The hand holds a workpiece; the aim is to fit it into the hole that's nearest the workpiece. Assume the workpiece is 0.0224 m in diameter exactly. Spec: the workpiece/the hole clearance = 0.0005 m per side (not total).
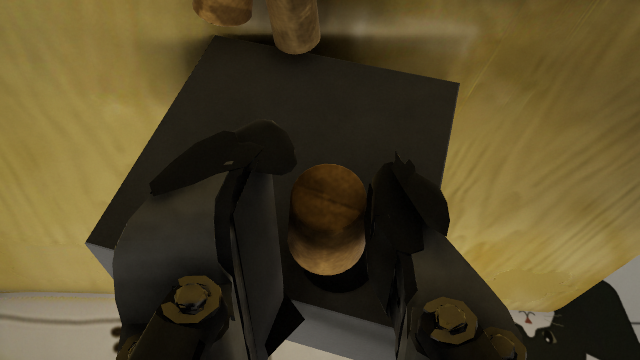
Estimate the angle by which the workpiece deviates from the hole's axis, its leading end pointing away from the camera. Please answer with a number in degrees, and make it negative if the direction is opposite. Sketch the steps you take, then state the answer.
If it were straight, the workpiece would be seen about 29° from end-on
It's seen about 18° from end-on
Its tail end leans 29 - 18 = 11° nearer to the camera, so its leading end points further from the camera
Final answer: +11
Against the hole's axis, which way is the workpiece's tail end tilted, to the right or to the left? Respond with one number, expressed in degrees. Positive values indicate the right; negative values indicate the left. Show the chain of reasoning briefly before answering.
Leading end at (326, 237)
30 mm back along its center line: (328, 197)
If it were straight, that would be at (328, 177)
The difference has a component of 1.5 px to the right
At about 4.22 px/mm, that's 1.5 / 4.22 = 0.4 mm
Its tail end leans asin(0.4 / 30) = 1° that way, so its leading end points to the left
Final answer: +1
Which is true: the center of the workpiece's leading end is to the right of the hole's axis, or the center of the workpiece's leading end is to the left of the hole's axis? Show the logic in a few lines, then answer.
Leading end at (326, 237), hole at (338, 257)
Gap along the axis ≈ 12.5 mm
Pushed straight in, it lands at (326, 256)
Its miss has a component of 12.0 px to the left
Scale that way ≈ 3.24 px/mm
Offset = 12.0 / 3.24 = 3.7 mm
Final answer: left
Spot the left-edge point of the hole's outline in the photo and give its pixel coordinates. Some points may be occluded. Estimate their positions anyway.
(300, 255)
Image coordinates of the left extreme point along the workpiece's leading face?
(287, 235)
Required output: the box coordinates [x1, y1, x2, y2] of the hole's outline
[300, 224, 376, 292]
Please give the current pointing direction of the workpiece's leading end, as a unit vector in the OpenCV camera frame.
[0.00, 0.41, 0.91]
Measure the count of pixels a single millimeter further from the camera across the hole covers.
2.9
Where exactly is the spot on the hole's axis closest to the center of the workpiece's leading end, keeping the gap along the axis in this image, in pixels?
(339, 237)
